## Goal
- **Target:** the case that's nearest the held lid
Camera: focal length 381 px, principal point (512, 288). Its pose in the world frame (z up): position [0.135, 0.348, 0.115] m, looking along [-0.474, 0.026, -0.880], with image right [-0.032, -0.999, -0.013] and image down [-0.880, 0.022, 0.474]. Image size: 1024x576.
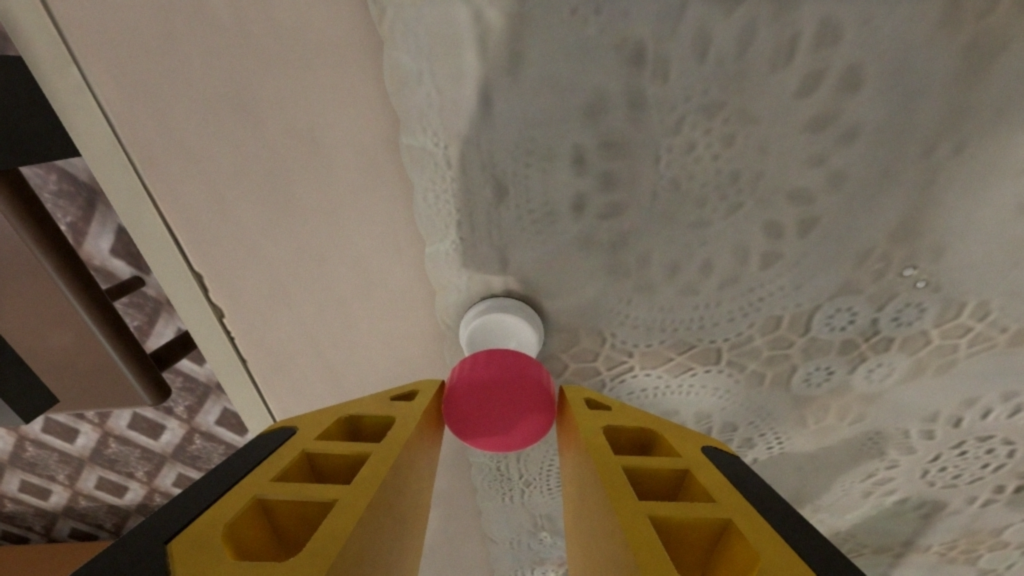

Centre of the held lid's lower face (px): (500, 391)
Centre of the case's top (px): (500, 346)
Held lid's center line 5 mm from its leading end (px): (499, 406)
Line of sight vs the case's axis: 37.1°
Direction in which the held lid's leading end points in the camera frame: [0.02, -0.47, 0.88]
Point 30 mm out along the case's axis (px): (496, 413)
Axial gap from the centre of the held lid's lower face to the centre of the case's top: 30.3 mm
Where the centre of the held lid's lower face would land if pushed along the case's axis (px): (504, 326)
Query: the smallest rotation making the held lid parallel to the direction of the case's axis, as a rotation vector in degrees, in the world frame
[0, 0, 0]
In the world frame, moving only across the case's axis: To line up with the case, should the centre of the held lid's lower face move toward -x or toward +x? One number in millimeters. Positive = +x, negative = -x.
-8.0
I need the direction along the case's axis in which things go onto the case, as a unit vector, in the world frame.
[0.00, 0.00, -1.00]
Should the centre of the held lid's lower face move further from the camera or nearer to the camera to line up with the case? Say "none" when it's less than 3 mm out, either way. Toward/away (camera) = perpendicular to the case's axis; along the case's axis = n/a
Further
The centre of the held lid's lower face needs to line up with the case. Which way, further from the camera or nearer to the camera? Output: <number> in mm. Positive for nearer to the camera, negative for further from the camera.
-8.1
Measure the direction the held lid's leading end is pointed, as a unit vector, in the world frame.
[0.00, -0.01, -1.00]
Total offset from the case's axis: 8.2 mm
